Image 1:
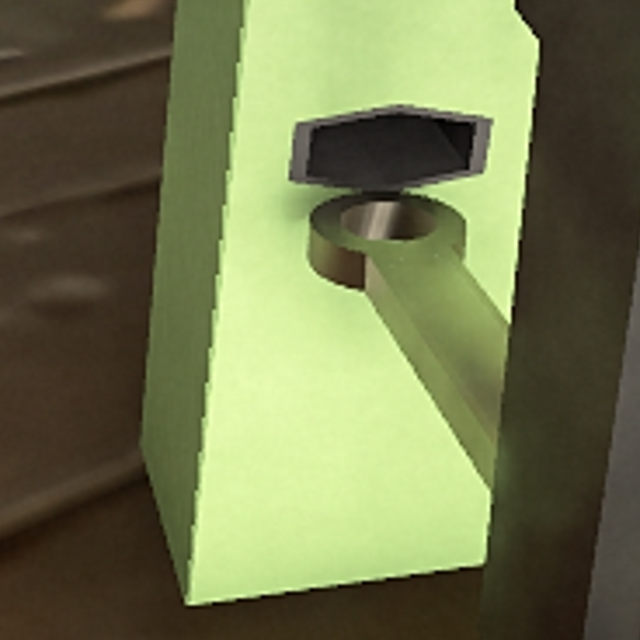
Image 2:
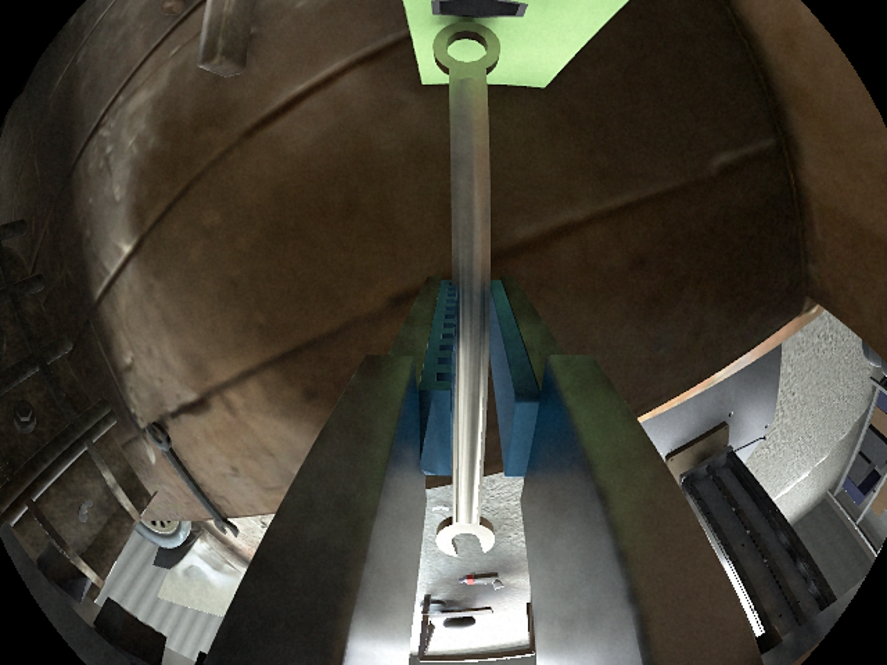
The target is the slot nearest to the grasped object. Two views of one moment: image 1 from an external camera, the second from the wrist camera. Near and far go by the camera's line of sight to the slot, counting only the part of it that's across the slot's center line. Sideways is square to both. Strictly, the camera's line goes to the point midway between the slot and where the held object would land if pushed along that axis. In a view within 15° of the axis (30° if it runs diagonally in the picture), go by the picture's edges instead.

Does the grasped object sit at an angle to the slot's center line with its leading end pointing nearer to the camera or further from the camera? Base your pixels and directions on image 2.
Further
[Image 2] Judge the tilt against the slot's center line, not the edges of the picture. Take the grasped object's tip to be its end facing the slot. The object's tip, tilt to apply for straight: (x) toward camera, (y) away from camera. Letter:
x
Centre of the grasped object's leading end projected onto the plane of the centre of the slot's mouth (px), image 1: (359, 197)
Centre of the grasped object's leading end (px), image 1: (365, 209)
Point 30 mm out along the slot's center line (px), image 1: (482, 289)
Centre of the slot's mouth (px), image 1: (392, 149)
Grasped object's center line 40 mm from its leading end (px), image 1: (487, 384)
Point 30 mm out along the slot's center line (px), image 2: (484, 109)
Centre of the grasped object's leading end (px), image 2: (465, 25)
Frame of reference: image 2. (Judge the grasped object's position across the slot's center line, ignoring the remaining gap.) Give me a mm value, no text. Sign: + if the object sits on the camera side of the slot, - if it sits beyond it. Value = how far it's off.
-5.7
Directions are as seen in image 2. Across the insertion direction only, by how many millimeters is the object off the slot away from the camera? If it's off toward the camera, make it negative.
+5.7 mm
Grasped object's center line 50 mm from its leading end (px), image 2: (470, 201)
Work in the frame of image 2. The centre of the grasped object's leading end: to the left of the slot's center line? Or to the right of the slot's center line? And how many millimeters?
Left, 3.7 mm
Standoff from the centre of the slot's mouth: 2.6 mm
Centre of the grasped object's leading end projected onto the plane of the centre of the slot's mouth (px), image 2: (465, 18)
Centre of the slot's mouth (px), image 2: (479, 7)
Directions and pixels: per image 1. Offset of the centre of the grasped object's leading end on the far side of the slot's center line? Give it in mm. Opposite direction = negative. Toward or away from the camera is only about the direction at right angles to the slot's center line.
+3.2
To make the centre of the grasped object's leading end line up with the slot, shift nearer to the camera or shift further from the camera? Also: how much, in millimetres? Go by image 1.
Nearer, 3.2 mm
